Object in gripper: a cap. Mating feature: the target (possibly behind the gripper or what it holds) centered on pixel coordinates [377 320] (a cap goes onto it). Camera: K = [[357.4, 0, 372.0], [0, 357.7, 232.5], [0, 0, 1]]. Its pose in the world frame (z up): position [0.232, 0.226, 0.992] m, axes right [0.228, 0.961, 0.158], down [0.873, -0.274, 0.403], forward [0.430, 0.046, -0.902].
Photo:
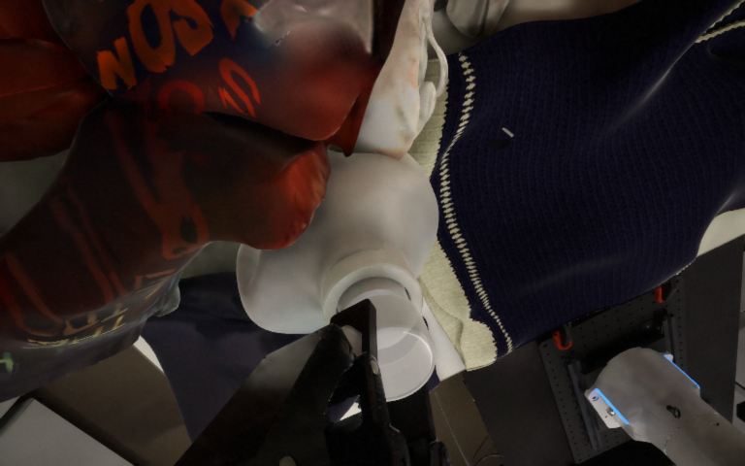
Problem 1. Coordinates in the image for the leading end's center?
(380, 331)
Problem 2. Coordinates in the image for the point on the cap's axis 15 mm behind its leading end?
(385, 350)
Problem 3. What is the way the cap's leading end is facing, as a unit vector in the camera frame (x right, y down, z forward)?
[-0.15, -0.35, 0.92]
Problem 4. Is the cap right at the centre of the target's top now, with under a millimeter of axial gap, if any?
no
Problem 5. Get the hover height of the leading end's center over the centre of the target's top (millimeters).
8.3
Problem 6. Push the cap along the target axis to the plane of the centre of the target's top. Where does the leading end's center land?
(377, 321)
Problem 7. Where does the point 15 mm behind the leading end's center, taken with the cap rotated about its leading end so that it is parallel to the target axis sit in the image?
(385, 351)
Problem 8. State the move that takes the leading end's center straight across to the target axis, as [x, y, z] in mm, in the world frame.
[-0.3, 0.1, 0.0]
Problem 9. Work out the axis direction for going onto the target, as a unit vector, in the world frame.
[0.00, 0.00, -1.00]
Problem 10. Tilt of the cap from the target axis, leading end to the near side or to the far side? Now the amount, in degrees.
3° to the far side
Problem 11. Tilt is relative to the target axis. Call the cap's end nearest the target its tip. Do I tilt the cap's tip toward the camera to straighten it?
Yes.
